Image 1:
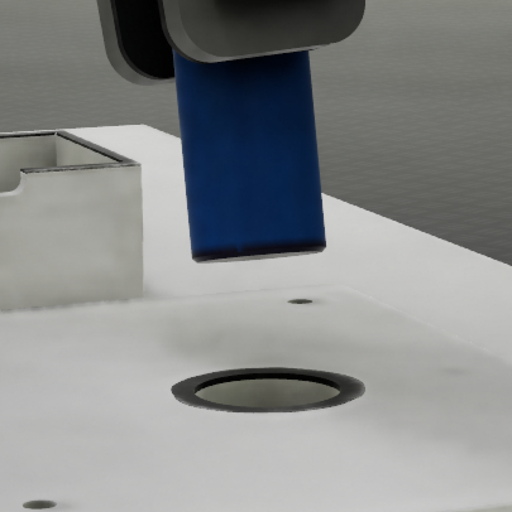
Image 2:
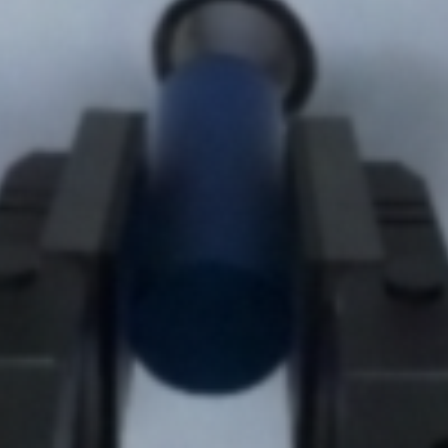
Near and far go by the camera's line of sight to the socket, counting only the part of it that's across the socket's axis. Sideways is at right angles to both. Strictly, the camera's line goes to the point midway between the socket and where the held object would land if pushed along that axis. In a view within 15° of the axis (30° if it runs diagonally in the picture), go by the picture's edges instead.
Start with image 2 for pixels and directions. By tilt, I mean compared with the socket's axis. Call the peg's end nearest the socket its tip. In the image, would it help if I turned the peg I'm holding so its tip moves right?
Yes
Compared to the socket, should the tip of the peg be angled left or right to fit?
Right.
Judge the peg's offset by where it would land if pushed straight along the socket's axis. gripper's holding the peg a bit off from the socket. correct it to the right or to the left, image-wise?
to the left
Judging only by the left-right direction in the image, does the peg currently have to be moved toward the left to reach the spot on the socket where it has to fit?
Yes
